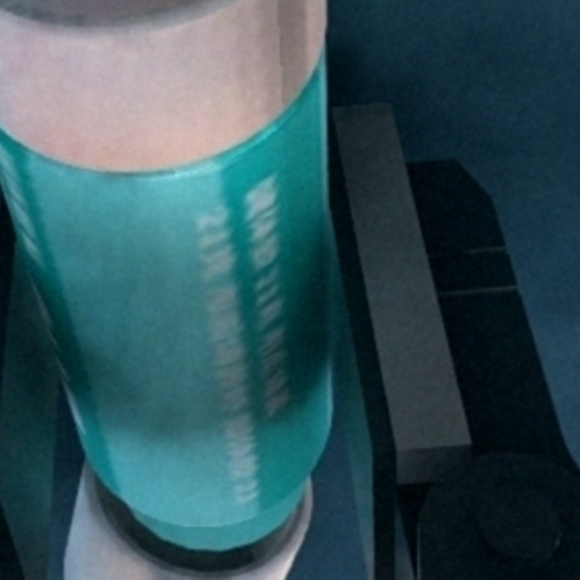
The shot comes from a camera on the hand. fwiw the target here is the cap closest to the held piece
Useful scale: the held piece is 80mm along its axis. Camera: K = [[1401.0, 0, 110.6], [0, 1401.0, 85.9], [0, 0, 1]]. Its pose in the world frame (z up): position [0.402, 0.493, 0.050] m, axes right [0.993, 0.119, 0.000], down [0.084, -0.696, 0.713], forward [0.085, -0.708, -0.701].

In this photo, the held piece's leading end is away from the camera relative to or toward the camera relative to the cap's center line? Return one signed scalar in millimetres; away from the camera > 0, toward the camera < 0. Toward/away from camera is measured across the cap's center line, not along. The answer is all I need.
-2
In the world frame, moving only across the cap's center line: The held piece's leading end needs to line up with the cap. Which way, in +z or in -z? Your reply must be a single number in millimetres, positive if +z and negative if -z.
-2
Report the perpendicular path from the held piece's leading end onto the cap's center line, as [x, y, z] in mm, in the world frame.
[0.3, 0.0, -2.3]
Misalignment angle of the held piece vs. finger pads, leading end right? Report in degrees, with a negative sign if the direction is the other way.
0
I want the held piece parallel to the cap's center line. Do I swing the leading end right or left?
Left
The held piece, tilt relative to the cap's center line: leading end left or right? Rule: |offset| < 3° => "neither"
Right
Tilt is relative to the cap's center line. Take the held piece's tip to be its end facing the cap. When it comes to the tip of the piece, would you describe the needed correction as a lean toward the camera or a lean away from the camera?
Toward
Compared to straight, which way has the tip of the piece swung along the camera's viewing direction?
Away from the camera
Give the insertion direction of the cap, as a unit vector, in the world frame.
[0.00, -1.00, 0.00]
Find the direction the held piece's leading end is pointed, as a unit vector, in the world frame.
[0.24, -0.97, -0.06]
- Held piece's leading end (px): x=211, y=455
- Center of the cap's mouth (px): x=200, y=476
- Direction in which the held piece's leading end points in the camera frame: [0.13, 0.65, 0.75]
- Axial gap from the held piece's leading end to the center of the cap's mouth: 9 mm
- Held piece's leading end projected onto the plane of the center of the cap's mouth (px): x=198, y=495
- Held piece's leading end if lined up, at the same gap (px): x=213, y=436
